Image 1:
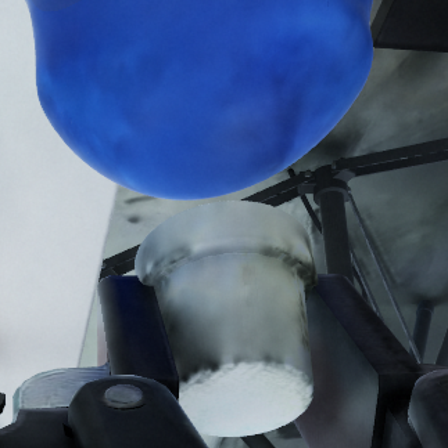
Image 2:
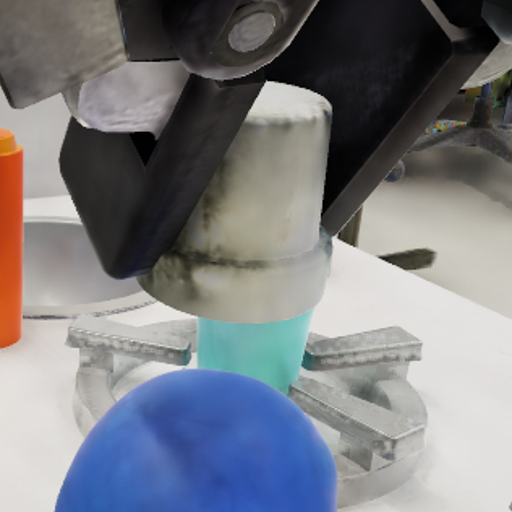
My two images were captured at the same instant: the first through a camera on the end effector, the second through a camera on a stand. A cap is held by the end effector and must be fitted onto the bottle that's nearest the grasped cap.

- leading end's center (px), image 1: [222, 257]
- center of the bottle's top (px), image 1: [218, 167]
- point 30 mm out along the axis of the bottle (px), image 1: [229, 336]
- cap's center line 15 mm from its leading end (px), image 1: [233, 342]
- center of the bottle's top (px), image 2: [206, 390]
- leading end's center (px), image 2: [227, 279]
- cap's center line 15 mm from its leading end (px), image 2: [241, 173]
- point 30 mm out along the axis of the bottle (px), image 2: [225, 187]
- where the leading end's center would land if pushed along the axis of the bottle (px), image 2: [215, 394]
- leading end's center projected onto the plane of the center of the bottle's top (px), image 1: [216, 161]
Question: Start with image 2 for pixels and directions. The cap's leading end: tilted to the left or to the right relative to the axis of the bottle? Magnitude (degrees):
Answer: 1.7 deg left
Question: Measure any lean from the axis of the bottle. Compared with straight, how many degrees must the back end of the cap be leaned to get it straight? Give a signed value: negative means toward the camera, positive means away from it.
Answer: +5.5°
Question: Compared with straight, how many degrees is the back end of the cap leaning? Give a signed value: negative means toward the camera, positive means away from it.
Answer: -5.5°
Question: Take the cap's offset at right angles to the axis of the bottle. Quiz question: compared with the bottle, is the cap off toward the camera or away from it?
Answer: Toward it
